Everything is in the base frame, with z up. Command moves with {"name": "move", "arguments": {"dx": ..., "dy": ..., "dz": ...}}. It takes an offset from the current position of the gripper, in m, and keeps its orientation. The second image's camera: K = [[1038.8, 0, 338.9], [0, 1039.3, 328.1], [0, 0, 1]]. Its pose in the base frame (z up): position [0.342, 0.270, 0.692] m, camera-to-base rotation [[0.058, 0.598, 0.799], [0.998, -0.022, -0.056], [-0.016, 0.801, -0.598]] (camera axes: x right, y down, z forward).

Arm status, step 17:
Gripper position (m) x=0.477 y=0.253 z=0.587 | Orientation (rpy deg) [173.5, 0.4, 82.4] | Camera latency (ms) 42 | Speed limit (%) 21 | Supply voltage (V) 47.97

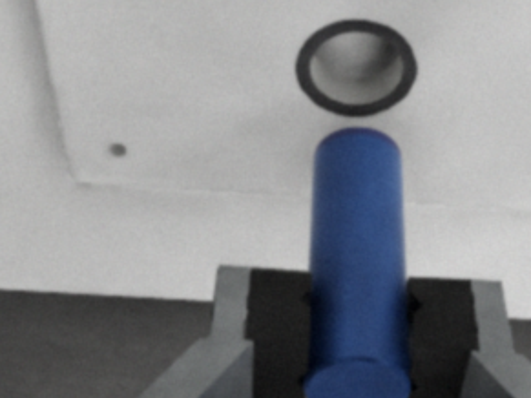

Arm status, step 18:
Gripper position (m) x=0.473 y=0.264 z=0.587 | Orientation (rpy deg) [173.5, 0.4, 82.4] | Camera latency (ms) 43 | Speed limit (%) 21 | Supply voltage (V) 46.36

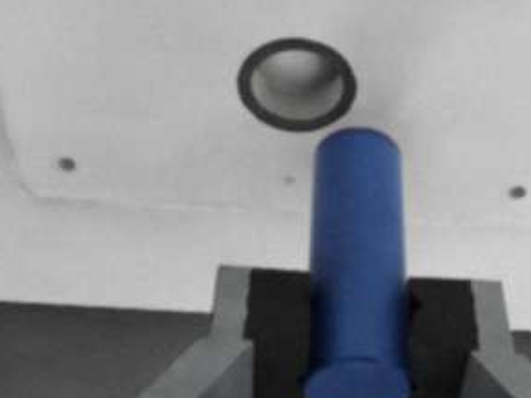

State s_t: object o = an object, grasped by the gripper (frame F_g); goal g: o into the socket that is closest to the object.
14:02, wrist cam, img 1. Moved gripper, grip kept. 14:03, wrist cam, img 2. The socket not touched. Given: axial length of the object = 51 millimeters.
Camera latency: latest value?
43 ms
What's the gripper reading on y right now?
0.264 m
